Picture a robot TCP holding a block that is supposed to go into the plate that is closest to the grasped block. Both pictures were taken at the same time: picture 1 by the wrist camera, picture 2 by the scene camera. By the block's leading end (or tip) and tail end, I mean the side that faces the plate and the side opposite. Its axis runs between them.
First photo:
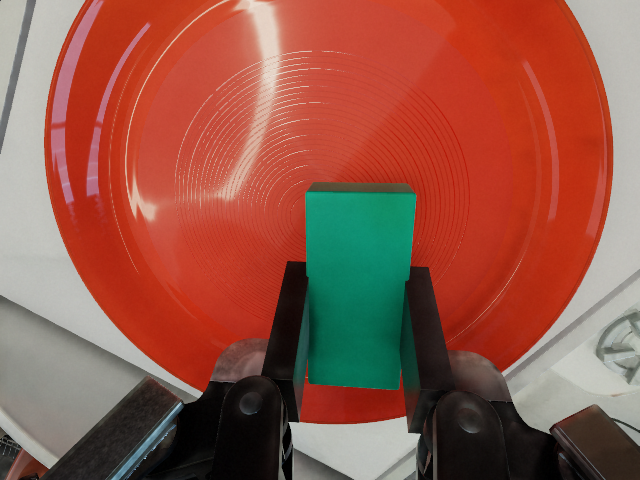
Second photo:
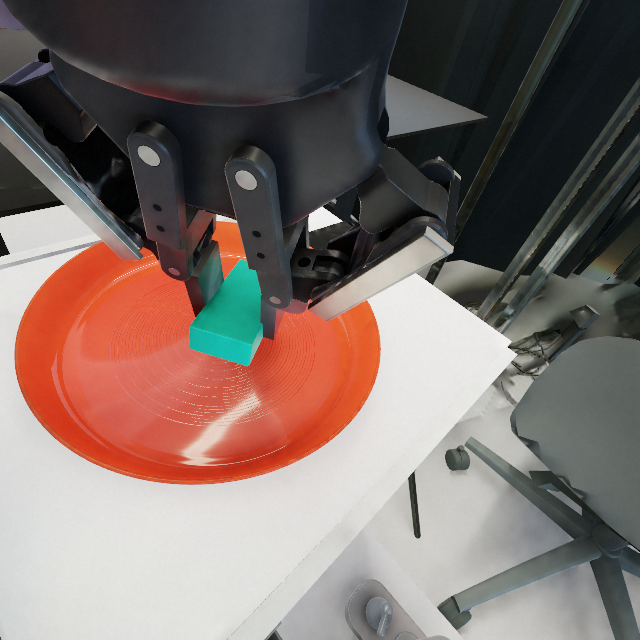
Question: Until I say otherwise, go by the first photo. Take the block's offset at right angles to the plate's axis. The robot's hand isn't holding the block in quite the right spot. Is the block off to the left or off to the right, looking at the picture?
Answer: It's off to the right.

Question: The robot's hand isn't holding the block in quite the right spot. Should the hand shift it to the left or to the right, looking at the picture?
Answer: It should shift it to the left.

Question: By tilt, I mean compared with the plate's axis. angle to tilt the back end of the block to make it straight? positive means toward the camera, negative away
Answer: -5°

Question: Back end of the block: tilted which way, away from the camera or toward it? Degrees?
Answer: Toward the camera, 5°

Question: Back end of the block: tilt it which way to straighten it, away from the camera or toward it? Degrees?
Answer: Away from the camera, 5°

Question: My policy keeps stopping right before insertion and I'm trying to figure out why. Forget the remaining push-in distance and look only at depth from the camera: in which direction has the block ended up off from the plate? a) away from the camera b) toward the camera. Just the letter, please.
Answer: a

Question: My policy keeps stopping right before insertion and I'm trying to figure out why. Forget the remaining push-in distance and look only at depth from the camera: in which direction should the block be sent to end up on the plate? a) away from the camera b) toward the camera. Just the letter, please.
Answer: b
